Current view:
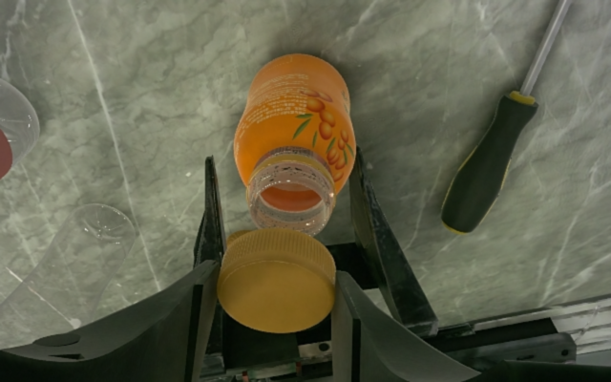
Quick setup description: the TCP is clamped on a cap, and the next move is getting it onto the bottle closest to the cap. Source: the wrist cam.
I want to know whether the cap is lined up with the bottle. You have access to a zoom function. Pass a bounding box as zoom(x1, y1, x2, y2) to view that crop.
zoom(190, 130, 390, 330)
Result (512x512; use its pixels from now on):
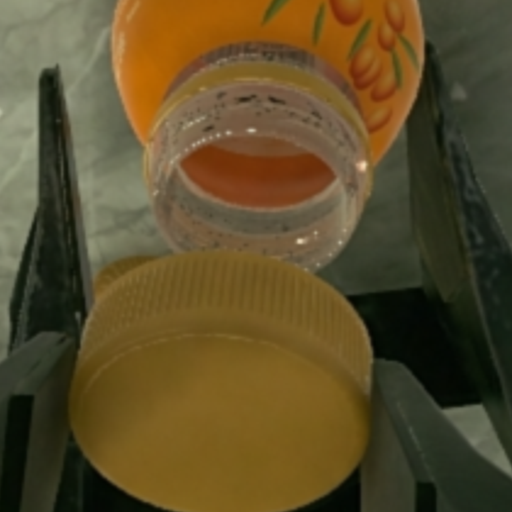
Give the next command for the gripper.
Move the cap 2.2 mm right and 1.9 mm away from the camera. Then push it straight on.
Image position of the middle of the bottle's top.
[255, 211]
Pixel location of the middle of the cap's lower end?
[227, 358]
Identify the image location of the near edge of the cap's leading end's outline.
[236, 249]
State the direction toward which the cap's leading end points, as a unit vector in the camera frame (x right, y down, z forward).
[0.04, -0.59, 0.81]
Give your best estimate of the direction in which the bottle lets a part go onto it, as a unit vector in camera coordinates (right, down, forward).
[0.02, -0.60, 0.80]
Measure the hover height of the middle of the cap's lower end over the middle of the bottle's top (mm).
34.5
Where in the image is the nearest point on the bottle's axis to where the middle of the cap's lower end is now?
[242, 368]
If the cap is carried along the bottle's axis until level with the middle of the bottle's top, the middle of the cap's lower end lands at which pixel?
[242, 202]
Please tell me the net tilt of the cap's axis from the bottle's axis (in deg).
1.0
